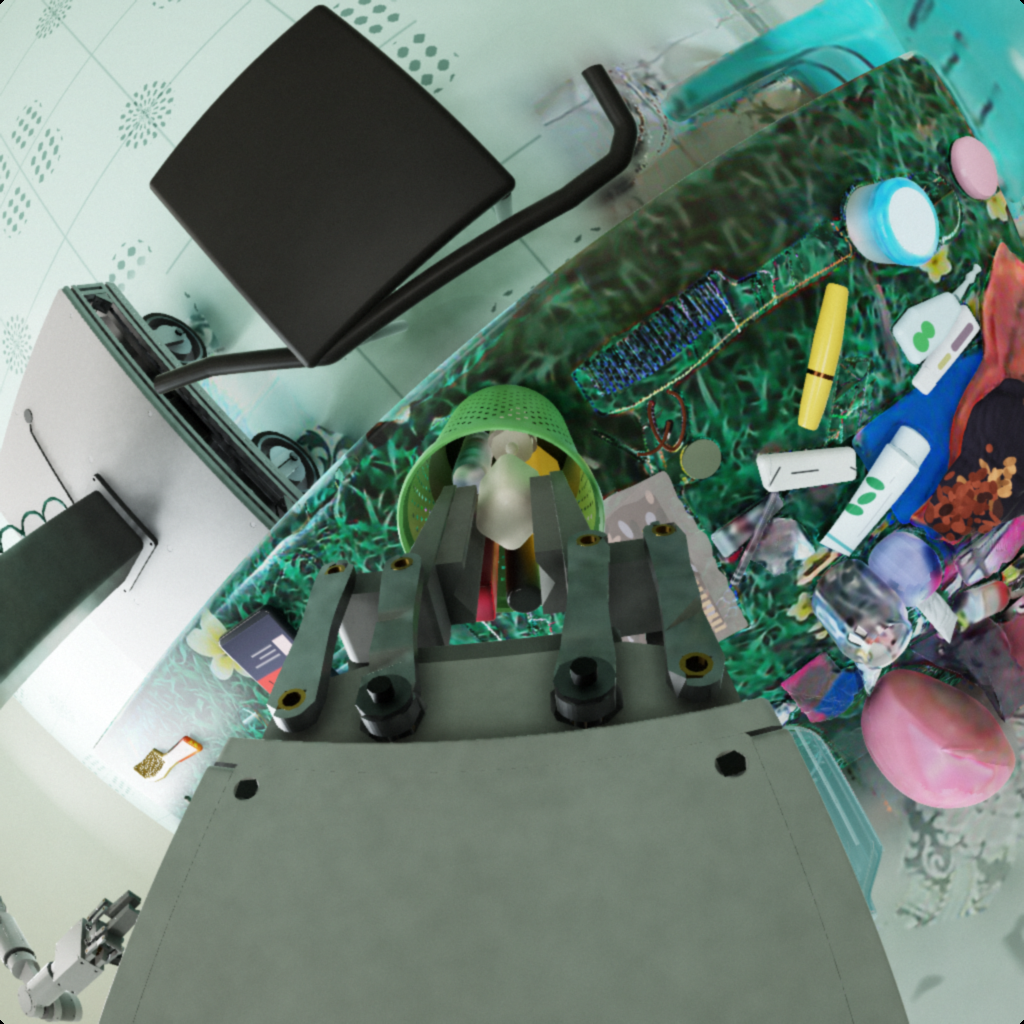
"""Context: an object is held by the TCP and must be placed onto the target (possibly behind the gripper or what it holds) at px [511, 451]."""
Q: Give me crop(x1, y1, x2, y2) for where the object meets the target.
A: crop(460, 420, 580, 540)
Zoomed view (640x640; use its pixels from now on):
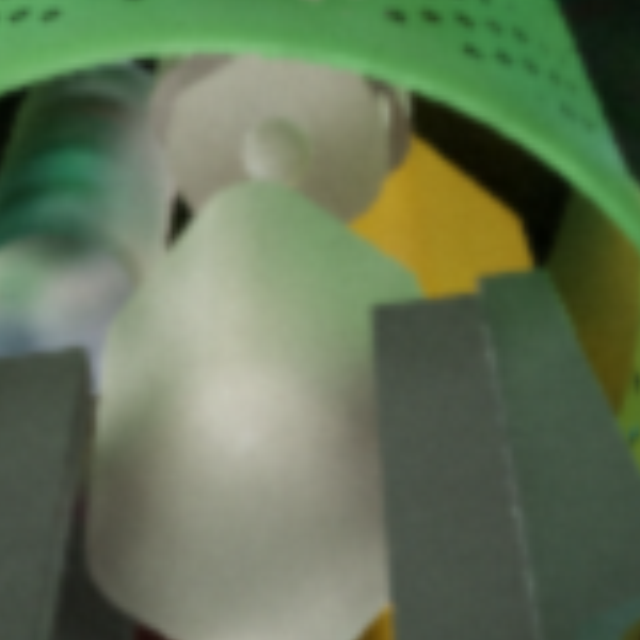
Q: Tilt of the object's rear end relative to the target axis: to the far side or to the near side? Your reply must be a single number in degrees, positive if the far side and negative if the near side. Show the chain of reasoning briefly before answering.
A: Leading end at [265, 329]
30 mm back along its center line: [261, 520]
If it were straight, that would be at [257, 490]
The difference has a component of 30.8 px to the far side
At about 13.47 px/mm, that's 30.8 / 13.47 = 2.3 mm
Its rear end leans asin(2.3 / 30) = 4° that way, so its leading end points to the near side
Answer: 4
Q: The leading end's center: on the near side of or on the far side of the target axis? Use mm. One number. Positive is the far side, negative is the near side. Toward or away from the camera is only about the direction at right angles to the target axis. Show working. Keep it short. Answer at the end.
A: Leading end at [265, 329], target at [276, 165]
Gap along the axis ≈ 36.5 mm
Pushed straight on, it lands at [271, 184]
Its miss has a component of 18.5 px to the far side
Scale that way ≈ 10.53 px/mm
Offset = 18.5 / 10.53 = 1.8 mm
Answer: 1.8
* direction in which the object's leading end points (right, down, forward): [0.00, -0.48, 0.88]
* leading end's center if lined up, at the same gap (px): [270, 308]
